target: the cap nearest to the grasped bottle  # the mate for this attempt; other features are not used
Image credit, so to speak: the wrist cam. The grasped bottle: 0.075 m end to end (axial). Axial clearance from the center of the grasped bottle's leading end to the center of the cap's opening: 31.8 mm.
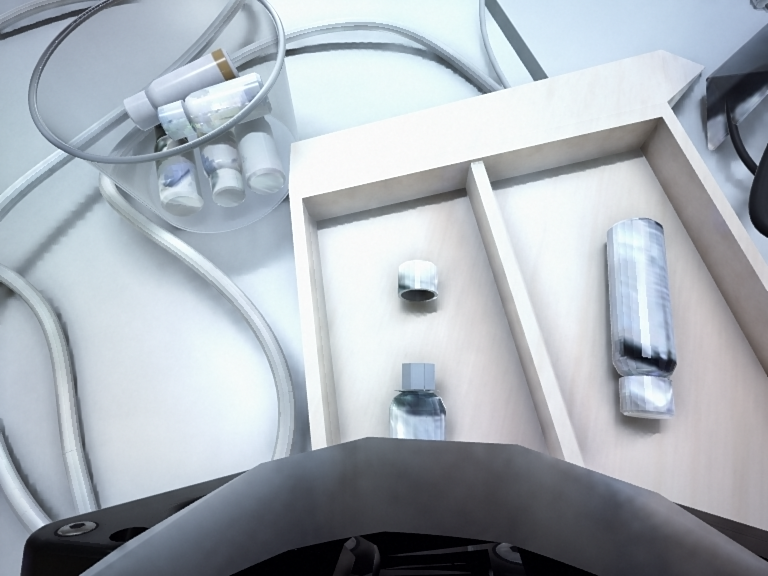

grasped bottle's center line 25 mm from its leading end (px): (418,430)

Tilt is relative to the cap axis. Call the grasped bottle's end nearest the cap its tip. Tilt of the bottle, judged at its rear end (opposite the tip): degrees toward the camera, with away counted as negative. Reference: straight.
-8.2°
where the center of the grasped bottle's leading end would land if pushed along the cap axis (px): (418,288)

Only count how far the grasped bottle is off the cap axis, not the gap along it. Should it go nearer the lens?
No

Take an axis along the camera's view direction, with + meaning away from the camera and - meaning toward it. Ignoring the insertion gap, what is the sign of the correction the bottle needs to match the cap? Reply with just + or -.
+
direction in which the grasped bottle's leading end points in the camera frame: [0.01, -0.97, 0.22]
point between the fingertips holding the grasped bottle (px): (418,473)
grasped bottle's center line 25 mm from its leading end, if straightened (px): (418,431)
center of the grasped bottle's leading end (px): (418,363)
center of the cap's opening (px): (417,295)
